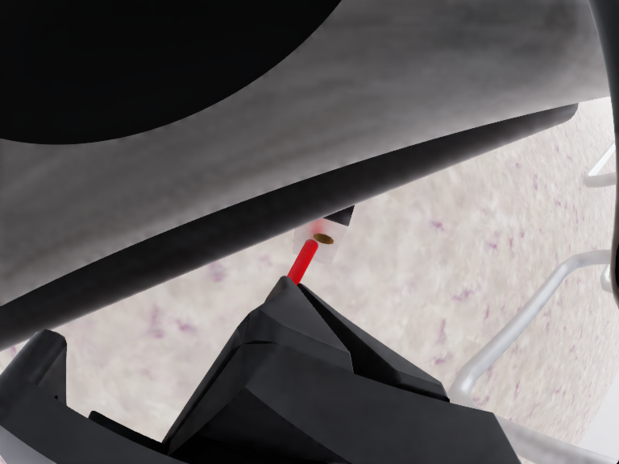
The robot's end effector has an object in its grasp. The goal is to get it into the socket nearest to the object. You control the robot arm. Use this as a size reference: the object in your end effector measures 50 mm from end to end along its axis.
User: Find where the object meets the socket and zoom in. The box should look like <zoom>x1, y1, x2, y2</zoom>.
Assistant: <zoom>260, 200, 360, 300</zoom>
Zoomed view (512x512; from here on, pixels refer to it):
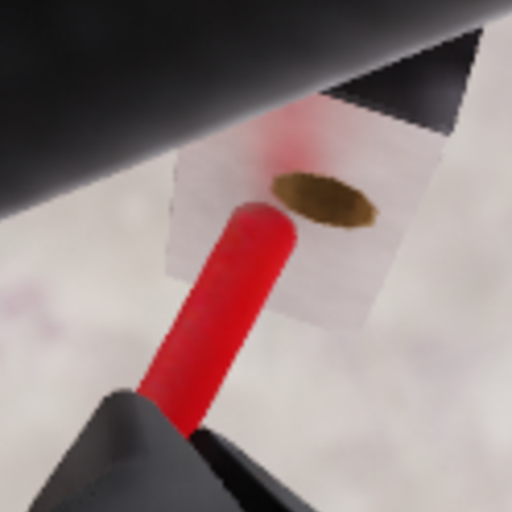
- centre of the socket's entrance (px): (324, 201)
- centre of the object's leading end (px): (274, 210)
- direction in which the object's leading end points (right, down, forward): [0.46, -0.84, 0.31]
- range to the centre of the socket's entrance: 13.3 cm
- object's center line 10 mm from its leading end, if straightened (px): (238, 311)
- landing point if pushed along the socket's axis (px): (278, 199)
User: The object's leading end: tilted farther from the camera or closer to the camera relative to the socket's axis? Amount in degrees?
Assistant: 7° closer
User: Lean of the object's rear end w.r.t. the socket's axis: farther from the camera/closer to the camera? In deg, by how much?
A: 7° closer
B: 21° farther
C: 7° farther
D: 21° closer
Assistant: C
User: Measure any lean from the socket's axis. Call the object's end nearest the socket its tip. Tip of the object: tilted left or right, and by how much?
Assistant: Right by 9°
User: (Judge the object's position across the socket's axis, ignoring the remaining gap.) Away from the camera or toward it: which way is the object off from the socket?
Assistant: away
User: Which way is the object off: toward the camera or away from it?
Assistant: Away from the camera, 3 mm.
